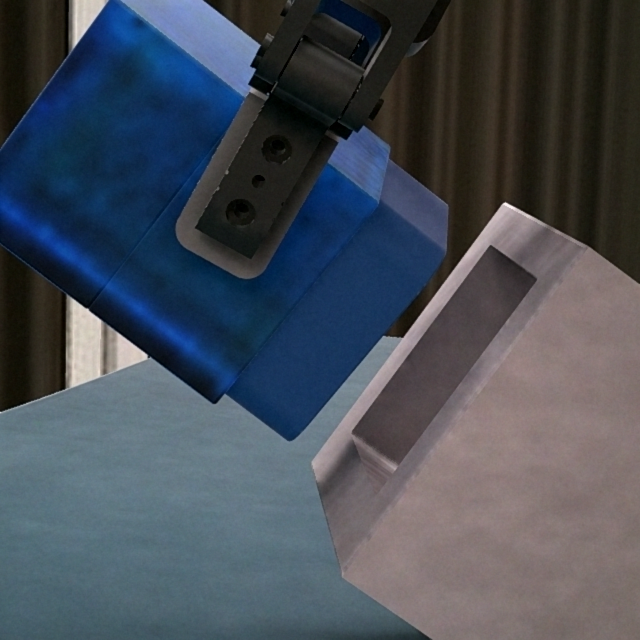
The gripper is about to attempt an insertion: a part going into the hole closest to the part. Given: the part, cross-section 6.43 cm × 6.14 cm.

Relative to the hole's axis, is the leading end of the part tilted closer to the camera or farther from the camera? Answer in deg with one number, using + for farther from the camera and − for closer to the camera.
-1

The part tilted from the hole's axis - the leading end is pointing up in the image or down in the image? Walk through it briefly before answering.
Leading end at [372, 320]
50 mm back along its center line: [209, 195]
If it were straight, that would be at [205, 200]
The difference has a component of 6.3 px up in the image
At about 4.17 px/mm, that's 6.3 / 4.17 = 1.5 mm
Its rear end leans asin(1.5 / 50) = 2° that way, so its leading end points down in the image
So: Down

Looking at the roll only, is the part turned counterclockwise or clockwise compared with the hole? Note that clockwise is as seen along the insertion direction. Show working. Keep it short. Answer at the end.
Across its leading end, its midline runs from [298, 409] to [449, 228]
Matched to the hole, that would run from [298, 415] to [448, 224]
So it's rolled about 11° clockwise
So: Clockwise

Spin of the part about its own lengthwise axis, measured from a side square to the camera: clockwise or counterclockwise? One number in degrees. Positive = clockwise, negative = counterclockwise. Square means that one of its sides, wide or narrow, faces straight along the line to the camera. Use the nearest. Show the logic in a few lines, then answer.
Across its leading end, its midline runs from [298, 409] to [449, 228]
Square to the camera, that would run from [298, 417] to [446, 223]
So it's rolled about 15° clockwise
So: 15

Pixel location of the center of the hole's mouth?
[436, 361]

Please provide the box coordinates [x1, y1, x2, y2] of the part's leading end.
[287, 199, 449, 454]

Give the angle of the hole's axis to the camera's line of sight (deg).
77 degrees

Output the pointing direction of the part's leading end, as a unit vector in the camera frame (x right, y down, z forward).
[0.79, 0.60, 0.13]

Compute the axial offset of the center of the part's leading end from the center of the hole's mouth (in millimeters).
18.9 mm

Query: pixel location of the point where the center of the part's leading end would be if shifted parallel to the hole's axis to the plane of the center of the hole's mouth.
[434, 364]
